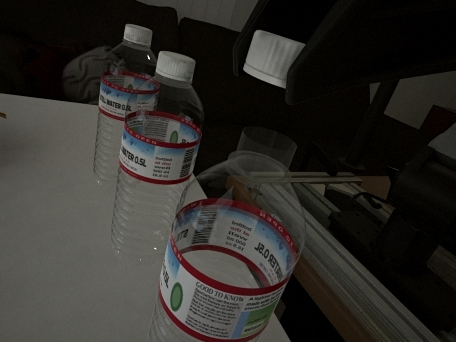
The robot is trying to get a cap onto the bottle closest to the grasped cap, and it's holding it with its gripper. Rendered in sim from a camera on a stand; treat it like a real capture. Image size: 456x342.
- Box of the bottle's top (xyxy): [228, 149, 291, 182]
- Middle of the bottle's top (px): x=260, y=165
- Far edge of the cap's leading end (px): x=280, y=75
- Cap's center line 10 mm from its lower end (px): x=288, y=53
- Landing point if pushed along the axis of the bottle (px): x=249, y=167

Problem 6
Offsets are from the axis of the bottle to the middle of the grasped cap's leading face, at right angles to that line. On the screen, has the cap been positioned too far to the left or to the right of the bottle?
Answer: It has been positioned too far to the left.

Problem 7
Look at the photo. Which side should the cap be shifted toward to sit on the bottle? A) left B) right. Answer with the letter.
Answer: B
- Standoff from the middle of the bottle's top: 38 mm
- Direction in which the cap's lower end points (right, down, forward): [-0.28, 0.86, 0.43]
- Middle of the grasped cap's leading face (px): x=278, y=80

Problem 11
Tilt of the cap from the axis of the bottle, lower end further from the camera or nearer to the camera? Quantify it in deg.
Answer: 0°
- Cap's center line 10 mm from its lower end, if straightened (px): x=288, y=53

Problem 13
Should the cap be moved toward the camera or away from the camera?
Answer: away from the camera

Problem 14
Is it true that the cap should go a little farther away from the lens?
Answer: Yes

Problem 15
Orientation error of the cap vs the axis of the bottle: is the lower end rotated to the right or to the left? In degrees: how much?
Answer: 1° left
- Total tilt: 1°
